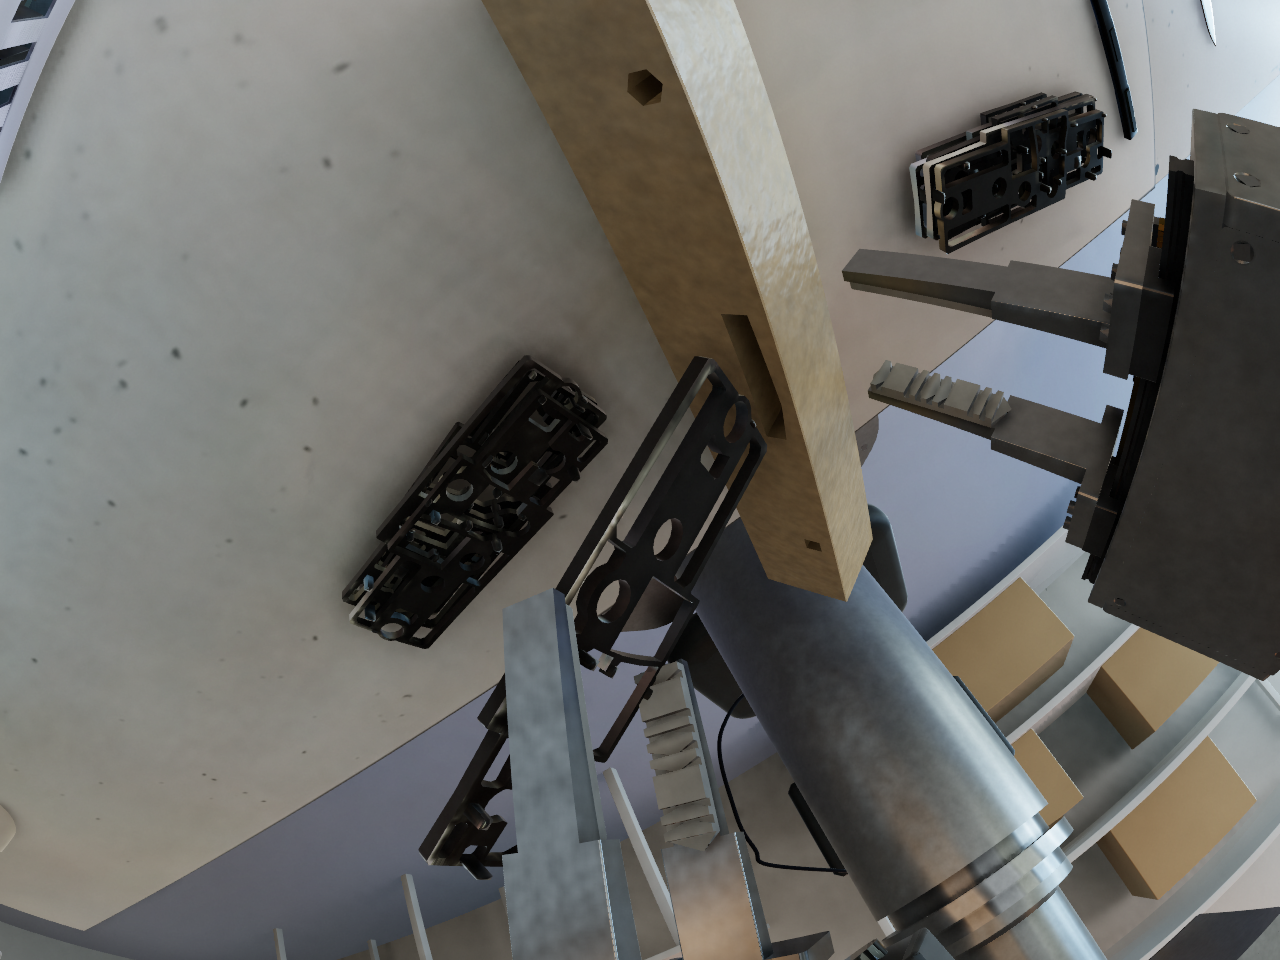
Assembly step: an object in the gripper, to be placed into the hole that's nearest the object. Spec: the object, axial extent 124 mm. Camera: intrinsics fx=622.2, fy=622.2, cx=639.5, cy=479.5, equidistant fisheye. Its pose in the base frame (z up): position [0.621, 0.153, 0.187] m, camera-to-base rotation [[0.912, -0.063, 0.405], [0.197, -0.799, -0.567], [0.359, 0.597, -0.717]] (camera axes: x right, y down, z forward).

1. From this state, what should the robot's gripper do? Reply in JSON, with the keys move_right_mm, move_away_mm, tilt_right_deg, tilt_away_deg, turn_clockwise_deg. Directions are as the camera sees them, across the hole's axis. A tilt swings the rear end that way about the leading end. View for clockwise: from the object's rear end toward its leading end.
{"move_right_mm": 2.1, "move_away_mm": 3.7, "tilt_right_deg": -1, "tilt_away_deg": -13, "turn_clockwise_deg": 0}
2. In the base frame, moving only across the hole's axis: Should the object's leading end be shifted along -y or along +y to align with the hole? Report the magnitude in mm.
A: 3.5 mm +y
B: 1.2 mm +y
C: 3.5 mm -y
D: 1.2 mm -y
C
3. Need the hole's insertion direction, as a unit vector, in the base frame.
[0.66, 0.49, -0.57]
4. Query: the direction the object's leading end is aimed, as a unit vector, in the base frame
[0.59, 0.67, -0.46]
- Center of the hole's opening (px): (760, 382)
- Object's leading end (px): (741, 396)
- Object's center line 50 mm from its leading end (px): (632, 588)
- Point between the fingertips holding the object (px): (609, 644)
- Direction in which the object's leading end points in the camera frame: [0.50, -0.85, 0.19]
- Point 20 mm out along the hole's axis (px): (725, 443)
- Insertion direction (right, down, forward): [0.49, -0.77, 0.40]
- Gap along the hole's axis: 9.2 mm
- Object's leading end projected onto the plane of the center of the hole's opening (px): (757, 369)
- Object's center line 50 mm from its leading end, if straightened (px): (633, 579)
